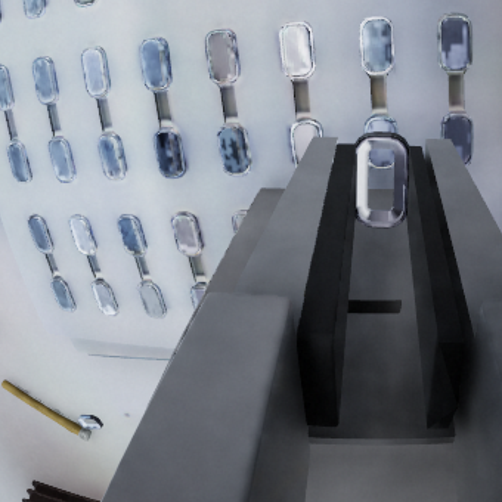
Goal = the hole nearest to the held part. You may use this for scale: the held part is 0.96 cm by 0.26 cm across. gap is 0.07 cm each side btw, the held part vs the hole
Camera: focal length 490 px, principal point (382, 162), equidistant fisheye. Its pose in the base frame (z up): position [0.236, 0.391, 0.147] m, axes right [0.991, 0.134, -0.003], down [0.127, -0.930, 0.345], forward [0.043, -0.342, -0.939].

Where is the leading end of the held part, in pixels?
(380, 227)
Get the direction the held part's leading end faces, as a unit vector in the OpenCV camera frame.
[-0.02, 0.98, 0.19]
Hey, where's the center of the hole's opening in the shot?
(371, 306)
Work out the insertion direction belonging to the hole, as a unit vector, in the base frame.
[0.13, -0.99, 0.00]
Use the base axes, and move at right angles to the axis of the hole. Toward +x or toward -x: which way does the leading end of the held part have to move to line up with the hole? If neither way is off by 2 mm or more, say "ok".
ok
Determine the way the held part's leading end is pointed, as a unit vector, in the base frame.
[0.11, -0.98, 0.16]
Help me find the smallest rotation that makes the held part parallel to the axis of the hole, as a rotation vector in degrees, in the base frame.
[9, 1, 1]
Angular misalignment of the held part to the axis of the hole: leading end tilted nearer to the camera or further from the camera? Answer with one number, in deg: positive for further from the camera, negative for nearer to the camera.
-9
